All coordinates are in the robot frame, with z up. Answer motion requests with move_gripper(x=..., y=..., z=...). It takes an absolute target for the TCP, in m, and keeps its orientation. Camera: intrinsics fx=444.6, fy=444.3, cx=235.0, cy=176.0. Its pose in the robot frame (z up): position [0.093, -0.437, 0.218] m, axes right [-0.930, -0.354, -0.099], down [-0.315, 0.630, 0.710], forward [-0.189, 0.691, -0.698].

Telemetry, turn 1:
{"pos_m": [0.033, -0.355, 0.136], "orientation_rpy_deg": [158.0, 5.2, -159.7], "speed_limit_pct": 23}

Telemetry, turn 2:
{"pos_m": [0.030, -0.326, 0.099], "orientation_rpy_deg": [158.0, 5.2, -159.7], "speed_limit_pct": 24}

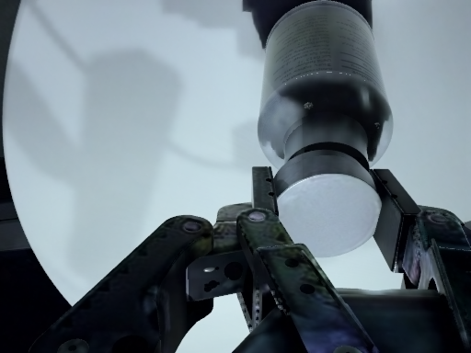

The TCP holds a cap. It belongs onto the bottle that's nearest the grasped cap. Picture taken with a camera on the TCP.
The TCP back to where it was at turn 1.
move_gripper(x=0.033, y=-0.355, z=0.136)
